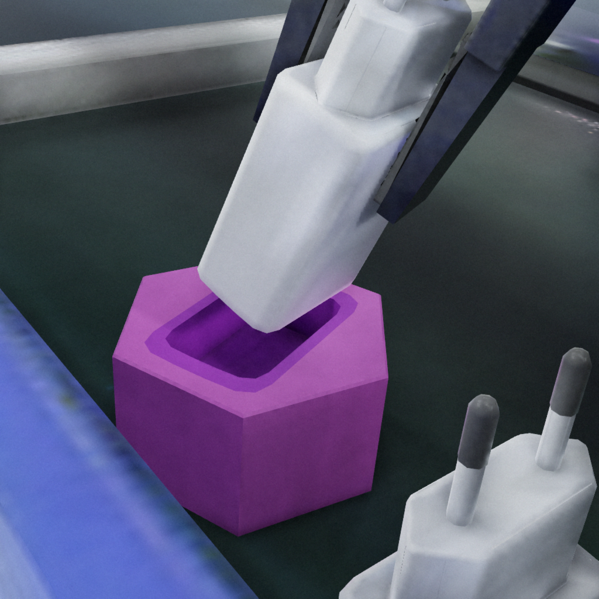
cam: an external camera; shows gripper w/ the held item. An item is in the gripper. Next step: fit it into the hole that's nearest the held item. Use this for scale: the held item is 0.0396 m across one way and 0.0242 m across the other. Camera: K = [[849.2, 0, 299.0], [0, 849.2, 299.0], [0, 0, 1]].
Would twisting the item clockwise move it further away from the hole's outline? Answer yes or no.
Yes
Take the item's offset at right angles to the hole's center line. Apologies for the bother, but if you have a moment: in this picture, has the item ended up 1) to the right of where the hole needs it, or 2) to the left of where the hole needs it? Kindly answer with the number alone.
1
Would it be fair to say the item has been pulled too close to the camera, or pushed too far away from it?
pulled
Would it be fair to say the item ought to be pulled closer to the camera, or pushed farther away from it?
pushed
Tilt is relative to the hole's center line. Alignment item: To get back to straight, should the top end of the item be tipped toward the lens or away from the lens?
The top end should be tipped 12° away from the lens.
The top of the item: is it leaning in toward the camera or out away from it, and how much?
In toward the camera, 12 degrees
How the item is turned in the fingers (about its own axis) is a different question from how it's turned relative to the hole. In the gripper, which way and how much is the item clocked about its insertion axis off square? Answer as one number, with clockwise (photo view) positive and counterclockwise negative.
5°
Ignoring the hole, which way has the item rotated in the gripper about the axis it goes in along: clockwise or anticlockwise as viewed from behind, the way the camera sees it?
clockwise
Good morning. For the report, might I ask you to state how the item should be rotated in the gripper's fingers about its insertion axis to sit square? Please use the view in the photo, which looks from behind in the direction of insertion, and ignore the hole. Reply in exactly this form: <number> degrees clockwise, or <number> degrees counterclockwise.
5 degrees counterclockwise
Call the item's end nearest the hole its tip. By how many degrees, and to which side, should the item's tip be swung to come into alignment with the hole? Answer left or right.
18 degrees, right
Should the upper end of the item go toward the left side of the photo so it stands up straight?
Yes
